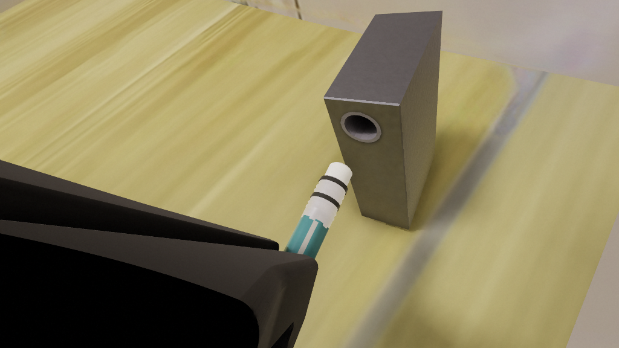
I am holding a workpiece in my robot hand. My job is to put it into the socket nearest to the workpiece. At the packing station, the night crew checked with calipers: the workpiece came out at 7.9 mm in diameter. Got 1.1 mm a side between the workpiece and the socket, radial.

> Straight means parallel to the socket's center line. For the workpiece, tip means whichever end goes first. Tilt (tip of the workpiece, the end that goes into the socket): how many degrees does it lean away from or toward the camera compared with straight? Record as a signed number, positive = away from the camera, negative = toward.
-3°
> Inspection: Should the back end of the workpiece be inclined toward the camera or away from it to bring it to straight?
The back end should be inclined 3° toward the camera.
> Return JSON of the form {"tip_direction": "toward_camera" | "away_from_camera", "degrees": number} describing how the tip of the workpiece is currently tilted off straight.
{"tip_direction": "toward_camera", "degrees": 3}
